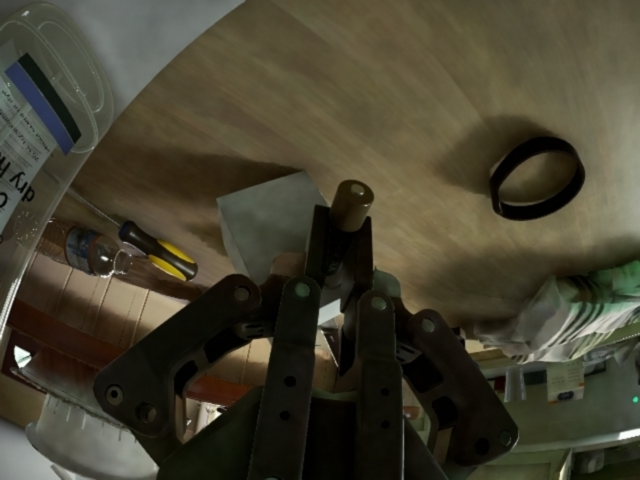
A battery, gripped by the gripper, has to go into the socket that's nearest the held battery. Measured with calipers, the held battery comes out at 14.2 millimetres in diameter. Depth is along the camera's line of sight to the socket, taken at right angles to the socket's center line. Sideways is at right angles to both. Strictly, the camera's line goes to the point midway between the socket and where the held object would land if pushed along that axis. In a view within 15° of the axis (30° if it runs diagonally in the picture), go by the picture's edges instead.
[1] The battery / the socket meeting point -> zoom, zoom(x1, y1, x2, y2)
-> zoom(260, 190, 390, 320)
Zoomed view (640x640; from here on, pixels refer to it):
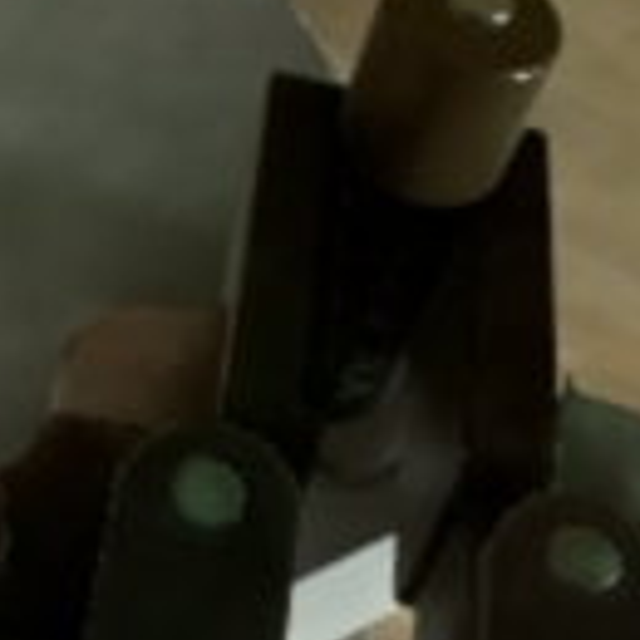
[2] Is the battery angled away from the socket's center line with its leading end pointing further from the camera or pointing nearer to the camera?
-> Nearer
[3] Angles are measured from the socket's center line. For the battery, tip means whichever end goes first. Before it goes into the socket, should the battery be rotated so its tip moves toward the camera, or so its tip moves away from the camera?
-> It should be rotated so its tip moves away from the camera.
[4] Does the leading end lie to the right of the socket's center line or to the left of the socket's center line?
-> Left
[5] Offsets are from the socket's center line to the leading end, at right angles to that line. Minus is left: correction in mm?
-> 2.9 mm
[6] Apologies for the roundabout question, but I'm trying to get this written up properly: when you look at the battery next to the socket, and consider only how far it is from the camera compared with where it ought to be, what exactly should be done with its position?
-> Move it closer to the camera
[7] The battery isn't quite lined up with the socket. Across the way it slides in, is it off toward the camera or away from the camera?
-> away
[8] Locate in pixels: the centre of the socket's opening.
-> [340, 402]
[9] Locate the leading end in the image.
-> [324, 368]
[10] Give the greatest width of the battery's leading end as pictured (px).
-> 143 px
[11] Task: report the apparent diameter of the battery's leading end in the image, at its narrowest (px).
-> 114 px
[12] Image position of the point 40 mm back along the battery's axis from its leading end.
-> [442, 89]
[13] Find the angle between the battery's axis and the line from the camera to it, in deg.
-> 37 degrees
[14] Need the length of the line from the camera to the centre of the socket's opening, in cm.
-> 14.7 cm
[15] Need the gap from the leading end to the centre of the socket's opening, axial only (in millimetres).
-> 1.5 mm
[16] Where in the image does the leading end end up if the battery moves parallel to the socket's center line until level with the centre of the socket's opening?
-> [321, 374]
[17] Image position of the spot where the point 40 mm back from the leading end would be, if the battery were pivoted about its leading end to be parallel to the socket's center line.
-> [432, 151]
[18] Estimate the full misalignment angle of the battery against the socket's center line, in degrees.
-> 9 degrees
